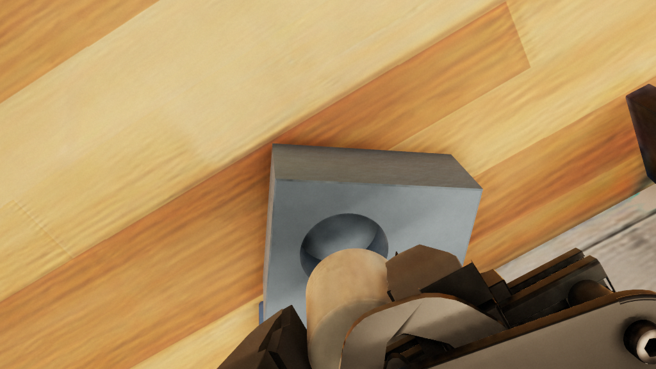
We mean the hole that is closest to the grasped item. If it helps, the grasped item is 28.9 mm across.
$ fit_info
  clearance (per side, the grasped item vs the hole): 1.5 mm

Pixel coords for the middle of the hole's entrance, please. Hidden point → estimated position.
(344, 252)
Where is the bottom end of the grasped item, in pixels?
(353, 290)
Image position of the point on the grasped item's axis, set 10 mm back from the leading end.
(357, 307)
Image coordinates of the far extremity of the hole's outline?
(354, 287)
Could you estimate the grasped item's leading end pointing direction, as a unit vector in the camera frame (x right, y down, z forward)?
[-0.06, -0.29, 0.95]
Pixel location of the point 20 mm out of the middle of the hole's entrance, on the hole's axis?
(354, 287)
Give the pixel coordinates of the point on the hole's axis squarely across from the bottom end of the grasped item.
(358, 300)
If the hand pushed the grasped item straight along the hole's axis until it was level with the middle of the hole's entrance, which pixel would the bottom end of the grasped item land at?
(340, 243)
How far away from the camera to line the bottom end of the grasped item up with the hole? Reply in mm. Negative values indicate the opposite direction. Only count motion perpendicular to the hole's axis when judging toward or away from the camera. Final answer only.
+4.2
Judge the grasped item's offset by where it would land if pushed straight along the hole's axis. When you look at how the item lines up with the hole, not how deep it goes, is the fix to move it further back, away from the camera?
Yes
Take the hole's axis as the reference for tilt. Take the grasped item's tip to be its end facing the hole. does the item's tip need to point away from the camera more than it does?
no
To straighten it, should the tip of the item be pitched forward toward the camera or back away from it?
The tip should be pitched forward toward the camera.
